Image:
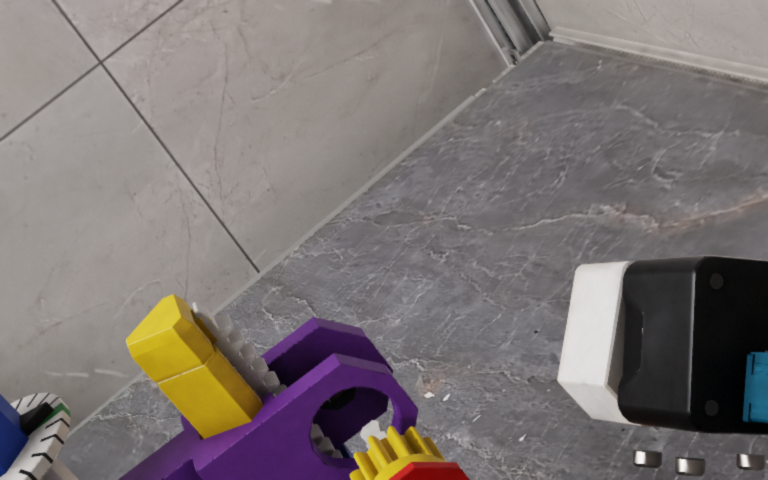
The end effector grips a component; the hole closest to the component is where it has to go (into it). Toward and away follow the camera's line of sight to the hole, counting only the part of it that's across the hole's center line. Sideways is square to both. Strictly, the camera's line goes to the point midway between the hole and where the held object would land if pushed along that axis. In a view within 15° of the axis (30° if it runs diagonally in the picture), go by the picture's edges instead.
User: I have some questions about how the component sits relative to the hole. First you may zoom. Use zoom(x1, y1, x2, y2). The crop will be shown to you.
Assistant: zoom(290, 310, 460, 480)
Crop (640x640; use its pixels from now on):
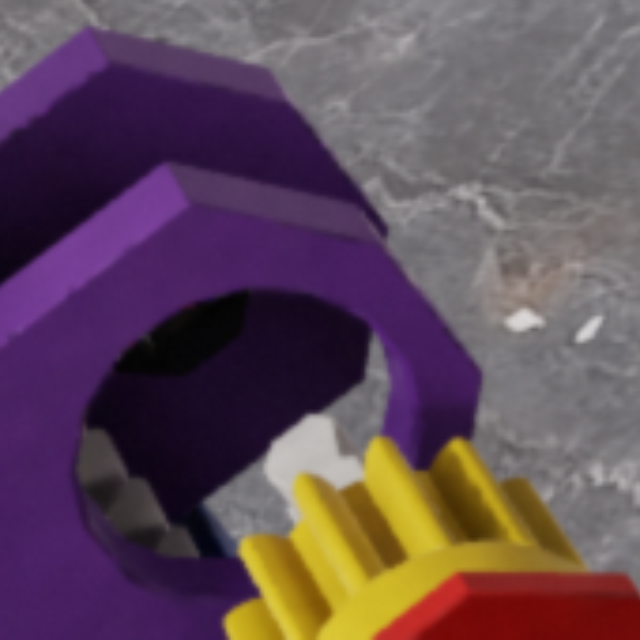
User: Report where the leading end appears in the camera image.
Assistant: [305, 445]
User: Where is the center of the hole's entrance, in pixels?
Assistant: [165, 297]
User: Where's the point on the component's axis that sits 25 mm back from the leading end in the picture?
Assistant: [399, 601]
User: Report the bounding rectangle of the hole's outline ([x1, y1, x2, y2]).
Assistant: [106, 241, 223, 352]
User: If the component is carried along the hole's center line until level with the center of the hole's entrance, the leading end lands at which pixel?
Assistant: [204, 266]
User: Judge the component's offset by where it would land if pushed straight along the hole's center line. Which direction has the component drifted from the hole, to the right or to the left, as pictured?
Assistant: It has drifted to the right.
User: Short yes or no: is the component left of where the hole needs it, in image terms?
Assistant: No
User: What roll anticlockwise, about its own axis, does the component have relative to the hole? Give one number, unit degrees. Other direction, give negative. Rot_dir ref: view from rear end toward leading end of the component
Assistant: +1
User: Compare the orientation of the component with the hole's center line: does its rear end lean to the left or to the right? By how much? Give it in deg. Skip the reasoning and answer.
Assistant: Right, 1°
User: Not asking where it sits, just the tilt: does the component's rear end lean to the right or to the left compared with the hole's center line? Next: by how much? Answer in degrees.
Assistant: Right, 1°
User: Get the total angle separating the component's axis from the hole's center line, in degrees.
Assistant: 2°
